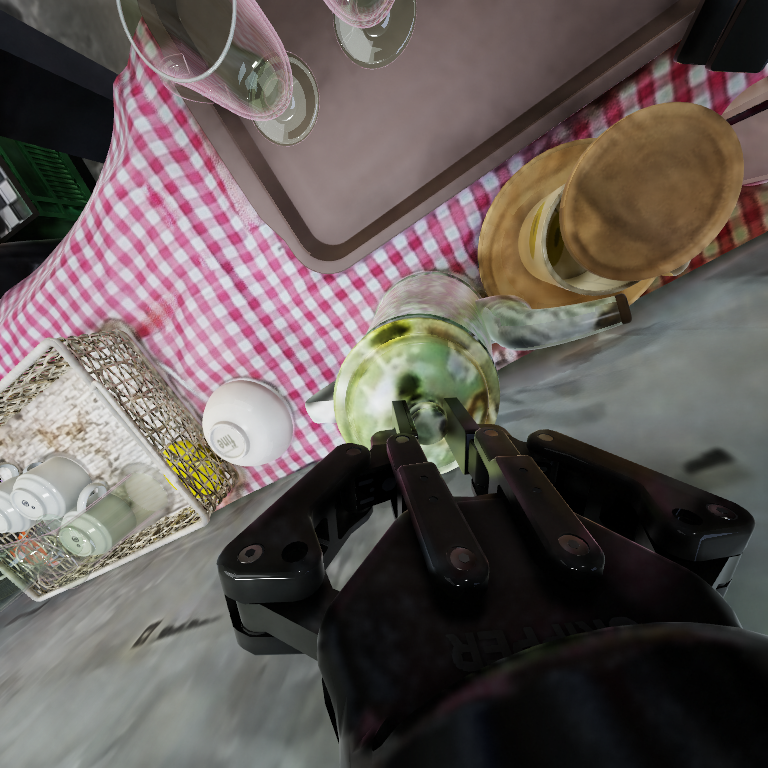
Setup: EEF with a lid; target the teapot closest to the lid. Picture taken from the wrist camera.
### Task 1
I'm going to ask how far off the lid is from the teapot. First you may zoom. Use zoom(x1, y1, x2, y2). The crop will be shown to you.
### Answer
zoom(300, 210, 590, 500)
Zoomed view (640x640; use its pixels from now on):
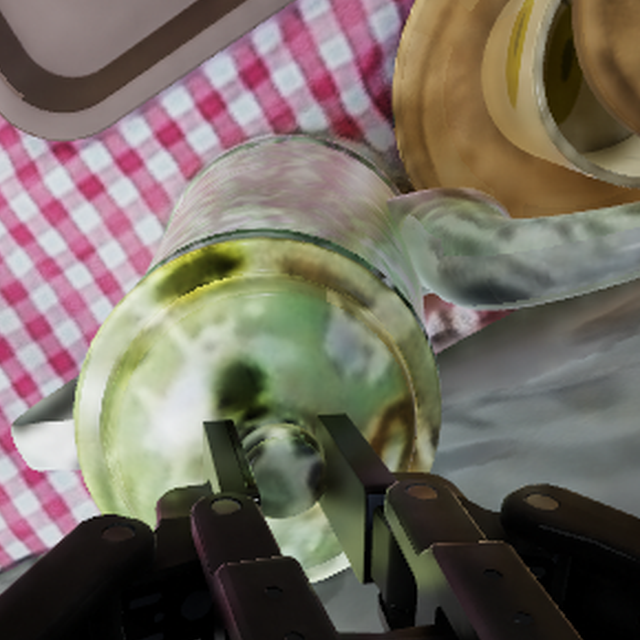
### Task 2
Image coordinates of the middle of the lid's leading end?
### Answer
(258, 425)
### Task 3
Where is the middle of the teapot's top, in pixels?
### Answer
(263, 403)
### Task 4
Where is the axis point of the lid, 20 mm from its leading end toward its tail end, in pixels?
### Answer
(272, 455)
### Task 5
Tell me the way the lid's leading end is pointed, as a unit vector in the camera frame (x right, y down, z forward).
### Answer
[-0.07, -0.31, 0.95]
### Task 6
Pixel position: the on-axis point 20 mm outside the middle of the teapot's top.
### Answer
(257, 433)
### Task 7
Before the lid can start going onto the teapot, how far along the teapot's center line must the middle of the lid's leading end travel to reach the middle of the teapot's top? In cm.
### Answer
1.55 cm
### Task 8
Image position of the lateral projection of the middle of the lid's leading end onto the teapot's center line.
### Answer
(258, 426)
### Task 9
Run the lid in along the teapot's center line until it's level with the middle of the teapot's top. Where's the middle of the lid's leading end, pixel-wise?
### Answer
(263, 402)
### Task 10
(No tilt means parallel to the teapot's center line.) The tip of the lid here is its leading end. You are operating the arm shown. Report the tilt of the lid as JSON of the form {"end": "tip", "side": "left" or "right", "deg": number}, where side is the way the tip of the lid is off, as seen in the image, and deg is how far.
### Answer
{"end": "tip", "side": "left", "deg": 13}
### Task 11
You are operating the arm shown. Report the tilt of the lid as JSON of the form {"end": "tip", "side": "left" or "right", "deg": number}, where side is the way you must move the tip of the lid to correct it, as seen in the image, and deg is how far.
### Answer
{"end": "tip", "side": "right", "deg": 13}
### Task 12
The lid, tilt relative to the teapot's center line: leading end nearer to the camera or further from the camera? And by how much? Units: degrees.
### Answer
further, 5°
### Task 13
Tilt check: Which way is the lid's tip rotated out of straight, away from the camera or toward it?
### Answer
The tip is rotated 5° away from the camera.
